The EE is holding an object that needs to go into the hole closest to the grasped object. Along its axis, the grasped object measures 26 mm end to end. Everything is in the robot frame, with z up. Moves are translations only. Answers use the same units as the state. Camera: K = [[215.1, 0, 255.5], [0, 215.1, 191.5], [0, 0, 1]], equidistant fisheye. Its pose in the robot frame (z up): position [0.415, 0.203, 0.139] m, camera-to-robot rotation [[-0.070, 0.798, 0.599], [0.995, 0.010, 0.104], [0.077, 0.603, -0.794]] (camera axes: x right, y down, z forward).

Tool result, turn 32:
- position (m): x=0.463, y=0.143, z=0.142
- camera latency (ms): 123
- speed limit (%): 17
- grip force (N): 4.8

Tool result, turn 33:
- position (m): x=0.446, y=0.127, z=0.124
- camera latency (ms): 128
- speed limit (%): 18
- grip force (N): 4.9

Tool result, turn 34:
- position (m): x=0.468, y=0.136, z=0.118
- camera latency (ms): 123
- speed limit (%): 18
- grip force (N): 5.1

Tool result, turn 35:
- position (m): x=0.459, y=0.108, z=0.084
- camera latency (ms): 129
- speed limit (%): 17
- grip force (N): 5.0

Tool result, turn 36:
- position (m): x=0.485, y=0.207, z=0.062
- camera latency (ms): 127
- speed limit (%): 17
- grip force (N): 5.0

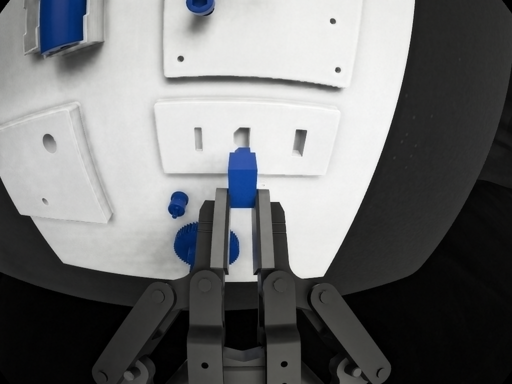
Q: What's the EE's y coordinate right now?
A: 0.207 m
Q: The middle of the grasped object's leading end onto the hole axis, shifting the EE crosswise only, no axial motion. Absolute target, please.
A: x=0.483, y=0.207, z=0.062
